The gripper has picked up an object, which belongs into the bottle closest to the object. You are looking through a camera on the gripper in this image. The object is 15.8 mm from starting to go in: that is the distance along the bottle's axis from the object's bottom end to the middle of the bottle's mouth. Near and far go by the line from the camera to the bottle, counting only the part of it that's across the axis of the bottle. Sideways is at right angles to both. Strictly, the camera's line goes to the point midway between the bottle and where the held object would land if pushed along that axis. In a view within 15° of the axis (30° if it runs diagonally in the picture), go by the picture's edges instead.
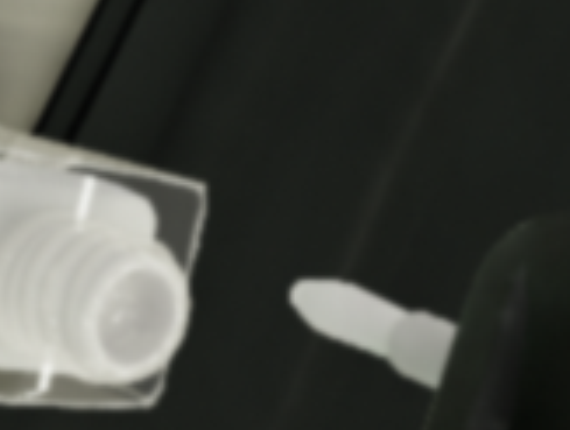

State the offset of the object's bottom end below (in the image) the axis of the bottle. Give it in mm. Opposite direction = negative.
-6
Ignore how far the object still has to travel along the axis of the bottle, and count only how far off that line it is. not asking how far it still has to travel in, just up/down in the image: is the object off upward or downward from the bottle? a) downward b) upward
b
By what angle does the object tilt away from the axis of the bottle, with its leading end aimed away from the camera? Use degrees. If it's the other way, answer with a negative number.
3
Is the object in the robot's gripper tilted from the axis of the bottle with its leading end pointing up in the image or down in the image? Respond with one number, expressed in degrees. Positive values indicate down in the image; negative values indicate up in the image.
-3
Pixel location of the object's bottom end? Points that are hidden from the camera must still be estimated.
[303, 293]
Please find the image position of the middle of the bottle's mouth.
[138, 317]
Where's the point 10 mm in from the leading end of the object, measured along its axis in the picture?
[392, 333]
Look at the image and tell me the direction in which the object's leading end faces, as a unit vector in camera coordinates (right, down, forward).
[-0.62, -0.13, 0.77]
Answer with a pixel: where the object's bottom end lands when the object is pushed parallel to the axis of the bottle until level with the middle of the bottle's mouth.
[167, 245]
